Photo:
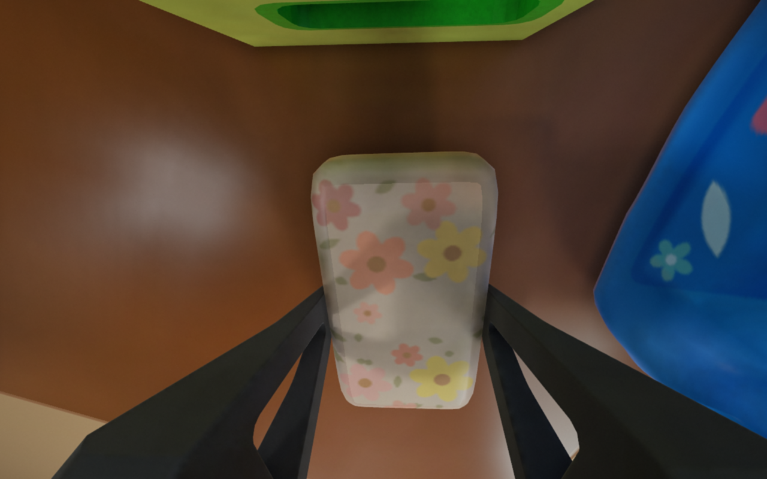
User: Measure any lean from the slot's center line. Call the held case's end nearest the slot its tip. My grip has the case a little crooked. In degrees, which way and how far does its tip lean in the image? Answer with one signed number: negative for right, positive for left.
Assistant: 2.0°

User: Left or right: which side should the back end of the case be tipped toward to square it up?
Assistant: Left

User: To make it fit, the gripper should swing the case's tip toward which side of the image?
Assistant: Right

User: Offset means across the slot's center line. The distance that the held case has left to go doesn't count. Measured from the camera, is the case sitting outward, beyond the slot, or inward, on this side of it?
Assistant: Outward

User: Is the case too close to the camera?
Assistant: No.
